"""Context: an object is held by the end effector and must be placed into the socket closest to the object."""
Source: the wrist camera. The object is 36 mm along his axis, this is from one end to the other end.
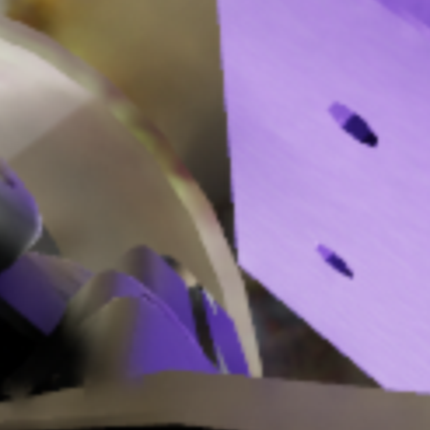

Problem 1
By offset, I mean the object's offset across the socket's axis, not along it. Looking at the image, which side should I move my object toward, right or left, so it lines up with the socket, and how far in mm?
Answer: Right, 3.7 mm
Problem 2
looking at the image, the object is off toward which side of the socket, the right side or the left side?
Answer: the left side
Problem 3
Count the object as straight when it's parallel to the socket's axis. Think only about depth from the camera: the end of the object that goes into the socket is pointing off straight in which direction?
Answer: Away from the camera
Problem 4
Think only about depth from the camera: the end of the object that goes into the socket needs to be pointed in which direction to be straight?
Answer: Toward the camera
